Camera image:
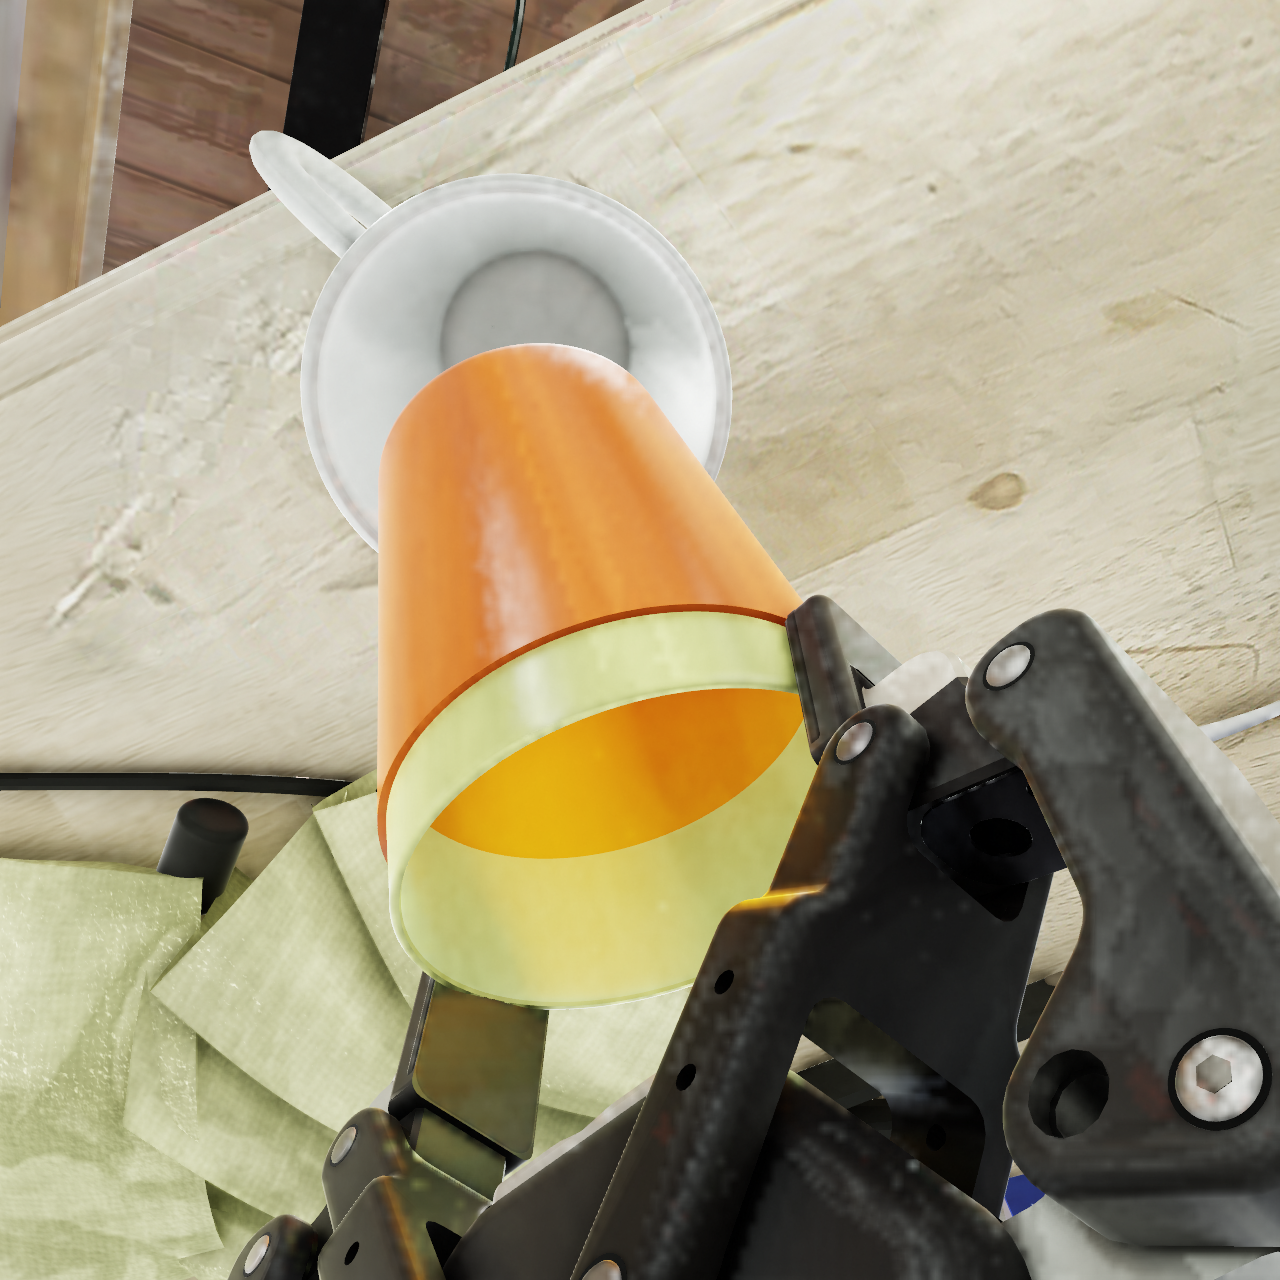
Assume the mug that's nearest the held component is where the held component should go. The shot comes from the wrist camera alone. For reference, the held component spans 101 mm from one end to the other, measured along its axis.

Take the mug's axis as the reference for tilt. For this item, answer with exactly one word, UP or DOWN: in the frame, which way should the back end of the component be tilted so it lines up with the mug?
UP
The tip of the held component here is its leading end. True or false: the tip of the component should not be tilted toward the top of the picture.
True
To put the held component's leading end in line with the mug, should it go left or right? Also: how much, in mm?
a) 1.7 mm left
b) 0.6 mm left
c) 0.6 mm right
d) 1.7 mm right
a
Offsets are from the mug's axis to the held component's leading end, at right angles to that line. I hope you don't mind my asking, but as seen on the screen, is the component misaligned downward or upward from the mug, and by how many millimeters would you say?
Downward, 10.0 mm
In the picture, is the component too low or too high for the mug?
It's too low in the picture.
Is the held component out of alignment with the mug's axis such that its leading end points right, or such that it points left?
Left
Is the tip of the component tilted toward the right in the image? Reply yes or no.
no
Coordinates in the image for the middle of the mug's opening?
(518, 405)
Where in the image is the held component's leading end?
(524, 468)
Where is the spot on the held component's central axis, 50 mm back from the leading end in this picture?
(579, 631)
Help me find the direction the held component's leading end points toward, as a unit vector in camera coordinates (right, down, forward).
[-0.26, -0.68, 0.69]
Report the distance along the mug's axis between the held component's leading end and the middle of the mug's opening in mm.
Unclear when looking along the axis: roughly 1 to 28 mm. A look from the side would settle it.
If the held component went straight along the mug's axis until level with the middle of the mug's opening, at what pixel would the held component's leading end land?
(528, 451)
